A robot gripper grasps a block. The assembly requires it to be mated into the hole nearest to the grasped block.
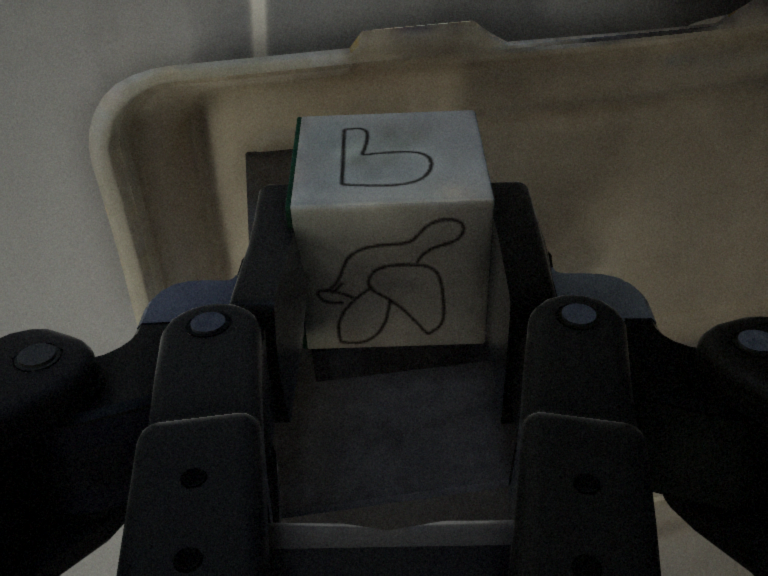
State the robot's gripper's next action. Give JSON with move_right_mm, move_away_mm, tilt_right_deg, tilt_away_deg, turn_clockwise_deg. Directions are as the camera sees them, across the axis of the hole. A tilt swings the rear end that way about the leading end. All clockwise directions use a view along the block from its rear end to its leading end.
{"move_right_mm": 0.1, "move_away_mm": 0.4, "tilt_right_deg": 1, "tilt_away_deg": 4, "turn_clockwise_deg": -9}
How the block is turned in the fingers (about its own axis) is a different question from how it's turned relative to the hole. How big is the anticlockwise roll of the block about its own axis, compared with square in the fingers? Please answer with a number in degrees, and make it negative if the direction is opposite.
1
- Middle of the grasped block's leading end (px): [392, 294]
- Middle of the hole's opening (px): [393, 319]
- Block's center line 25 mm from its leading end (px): [387, 177]
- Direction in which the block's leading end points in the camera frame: [0.04, 0.77, 0.63]
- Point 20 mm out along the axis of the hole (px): [391, 228]
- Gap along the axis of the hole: 6.2 mm
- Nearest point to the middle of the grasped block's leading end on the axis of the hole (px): [392, 292]
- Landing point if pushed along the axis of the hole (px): [393, 320]
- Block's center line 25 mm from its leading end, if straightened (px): [389, 172]
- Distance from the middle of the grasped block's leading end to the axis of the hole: 0.4 mm
